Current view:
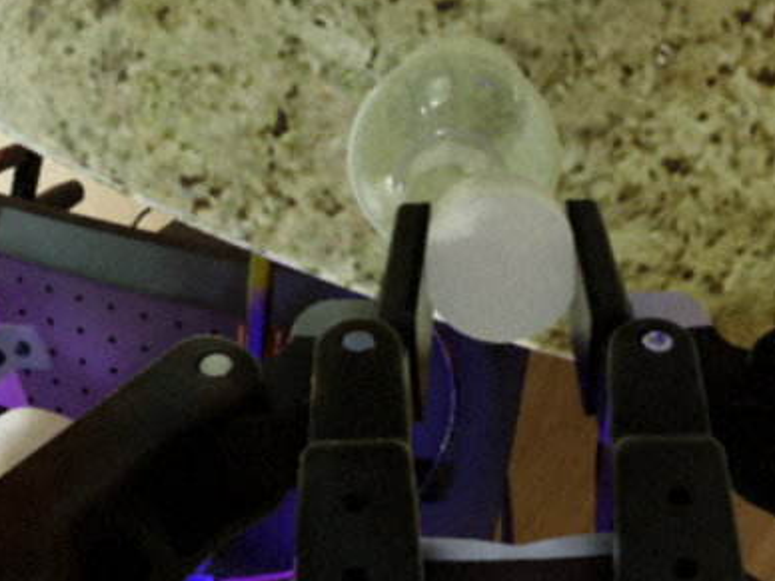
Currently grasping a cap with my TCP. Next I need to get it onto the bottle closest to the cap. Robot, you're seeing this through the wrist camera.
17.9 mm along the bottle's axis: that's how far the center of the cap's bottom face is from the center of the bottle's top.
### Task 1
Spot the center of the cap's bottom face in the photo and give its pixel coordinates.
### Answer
x=497, y=241
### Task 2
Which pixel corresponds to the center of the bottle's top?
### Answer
x=450, y=204
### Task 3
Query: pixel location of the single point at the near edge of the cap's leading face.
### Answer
x=497, y=171
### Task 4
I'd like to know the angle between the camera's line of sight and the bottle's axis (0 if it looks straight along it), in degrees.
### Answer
16°
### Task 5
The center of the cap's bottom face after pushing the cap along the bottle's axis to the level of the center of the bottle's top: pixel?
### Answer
x=494, y=215
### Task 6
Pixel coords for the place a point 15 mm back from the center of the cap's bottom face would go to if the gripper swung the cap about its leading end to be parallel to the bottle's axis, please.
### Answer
x=500, y=269
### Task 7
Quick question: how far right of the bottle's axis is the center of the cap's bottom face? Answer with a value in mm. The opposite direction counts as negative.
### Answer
9.6
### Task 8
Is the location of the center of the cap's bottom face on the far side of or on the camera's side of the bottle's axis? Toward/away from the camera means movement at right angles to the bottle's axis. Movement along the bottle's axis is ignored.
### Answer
far side
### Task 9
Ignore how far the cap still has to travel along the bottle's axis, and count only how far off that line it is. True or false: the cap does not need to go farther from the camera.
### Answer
True
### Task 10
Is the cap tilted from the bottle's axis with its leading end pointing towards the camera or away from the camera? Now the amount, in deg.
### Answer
away, 2°
